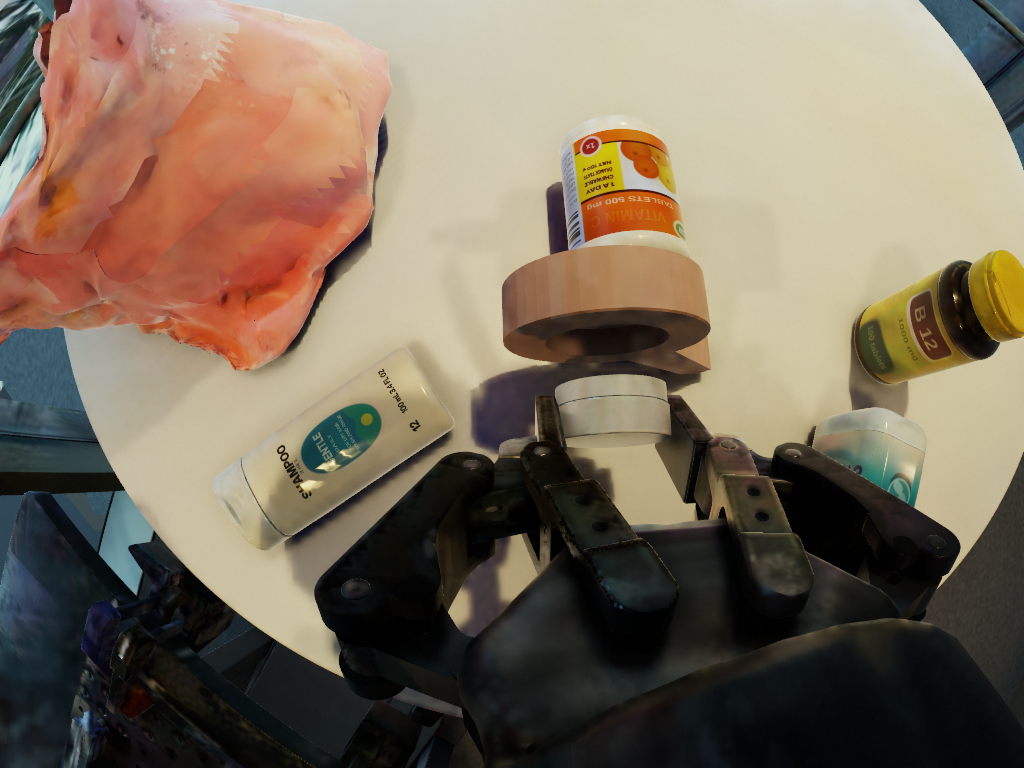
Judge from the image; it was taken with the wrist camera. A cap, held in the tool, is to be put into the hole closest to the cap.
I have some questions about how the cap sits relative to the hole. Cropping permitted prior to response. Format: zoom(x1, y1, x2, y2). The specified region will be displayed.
zoom(500, 270, 720, 490)
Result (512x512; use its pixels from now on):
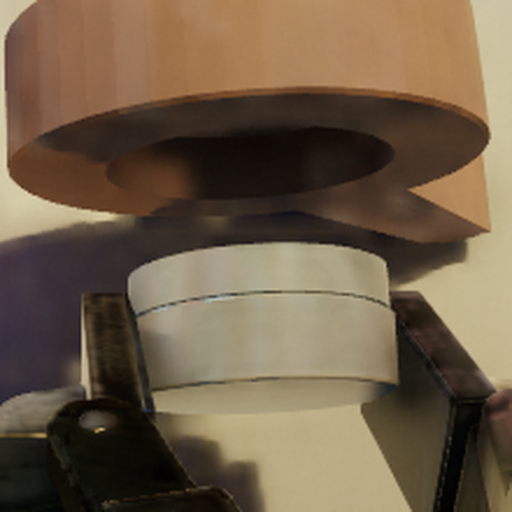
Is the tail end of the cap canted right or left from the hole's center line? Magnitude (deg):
left, 1 deg
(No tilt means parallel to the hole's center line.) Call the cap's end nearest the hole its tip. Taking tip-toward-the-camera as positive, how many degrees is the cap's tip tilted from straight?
-5 degrees
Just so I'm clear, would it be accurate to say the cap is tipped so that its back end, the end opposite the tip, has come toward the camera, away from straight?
Yes
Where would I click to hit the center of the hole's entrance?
(250, 167)
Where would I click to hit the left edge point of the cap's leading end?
(128, 284)
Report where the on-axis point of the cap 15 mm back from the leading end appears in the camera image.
(262, 379)
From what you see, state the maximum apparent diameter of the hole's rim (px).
289 px
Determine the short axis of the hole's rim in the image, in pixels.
71 px
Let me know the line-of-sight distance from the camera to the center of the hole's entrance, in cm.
17.1 cm
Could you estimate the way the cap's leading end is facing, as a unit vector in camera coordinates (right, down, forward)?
[-0.01, -0.97, 0.24]
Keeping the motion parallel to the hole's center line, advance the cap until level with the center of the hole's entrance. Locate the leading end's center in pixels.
(249, 167)
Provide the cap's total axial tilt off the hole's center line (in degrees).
5 deg
